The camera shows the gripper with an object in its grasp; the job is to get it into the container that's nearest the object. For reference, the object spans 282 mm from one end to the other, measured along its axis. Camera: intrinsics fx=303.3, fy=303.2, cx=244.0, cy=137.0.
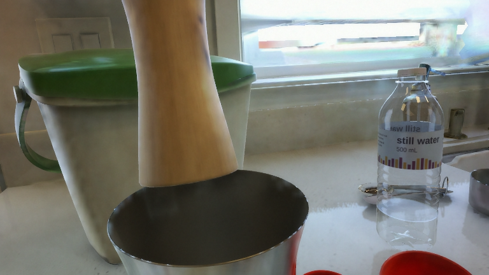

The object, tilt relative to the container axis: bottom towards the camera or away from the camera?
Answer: Towards
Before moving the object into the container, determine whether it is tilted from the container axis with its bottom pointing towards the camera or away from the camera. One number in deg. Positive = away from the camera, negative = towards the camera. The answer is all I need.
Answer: -14.0
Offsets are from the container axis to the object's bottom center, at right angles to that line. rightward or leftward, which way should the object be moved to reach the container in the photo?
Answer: rightward
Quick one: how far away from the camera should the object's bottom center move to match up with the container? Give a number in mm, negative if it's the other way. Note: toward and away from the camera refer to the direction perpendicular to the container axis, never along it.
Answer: -9.4
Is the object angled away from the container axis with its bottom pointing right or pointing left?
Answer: Right
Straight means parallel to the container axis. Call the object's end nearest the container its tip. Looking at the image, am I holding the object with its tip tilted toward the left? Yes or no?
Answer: No
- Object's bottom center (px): x=190, y=178
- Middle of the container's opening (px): x=211, y=205
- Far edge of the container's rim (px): x=206, y=172
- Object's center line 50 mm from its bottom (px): x=173, y=63
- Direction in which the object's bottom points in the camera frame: [0.15, 0.99, 0.02]
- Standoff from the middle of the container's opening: 9.3 mm
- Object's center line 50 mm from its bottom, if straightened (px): x=179, y=59
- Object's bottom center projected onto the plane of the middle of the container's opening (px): x=192, y=197
